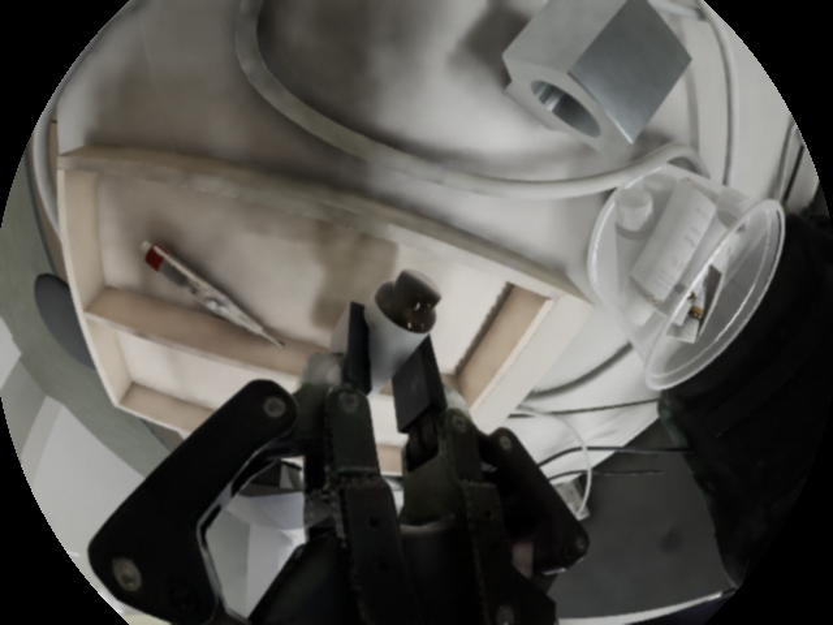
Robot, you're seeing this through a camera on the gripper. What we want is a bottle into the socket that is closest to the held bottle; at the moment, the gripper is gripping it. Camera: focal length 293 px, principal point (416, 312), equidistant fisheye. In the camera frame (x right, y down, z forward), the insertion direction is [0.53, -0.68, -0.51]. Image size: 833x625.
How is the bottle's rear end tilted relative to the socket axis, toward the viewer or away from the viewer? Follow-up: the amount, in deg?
Toward, 1 deg
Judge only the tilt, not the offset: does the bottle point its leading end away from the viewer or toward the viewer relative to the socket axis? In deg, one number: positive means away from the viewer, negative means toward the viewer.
+1
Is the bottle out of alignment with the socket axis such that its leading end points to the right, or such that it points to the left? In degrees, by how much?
Left, 1 deg
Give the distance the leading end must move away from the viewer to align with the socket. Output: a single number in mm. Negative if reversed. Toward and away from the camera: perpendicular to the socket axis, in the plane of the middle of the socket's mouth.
+5.9
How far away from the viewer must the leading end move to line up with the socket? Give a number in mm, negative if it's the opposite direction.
+5.9
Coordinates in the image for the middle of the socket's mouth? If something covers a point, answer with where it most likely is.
(565, 109)
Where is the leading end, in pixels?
(421, 284)
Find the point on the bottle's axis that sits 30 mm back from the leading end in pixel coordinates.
(379, 343)
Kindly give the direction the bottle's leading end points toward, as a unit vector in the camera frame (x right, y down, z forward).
[0.52, -0.70, -0.49]
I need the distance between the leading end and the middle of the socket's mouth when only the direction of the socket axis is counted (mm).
73.3 mm
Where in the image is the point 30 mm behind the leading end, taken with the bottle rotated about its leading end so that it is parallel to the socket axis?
(379, 341)
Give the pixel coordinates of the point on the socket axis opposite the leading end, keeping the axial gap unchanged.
(430, 282)
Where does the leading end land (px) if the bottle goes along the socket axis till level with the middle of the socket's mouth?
(564, 100)
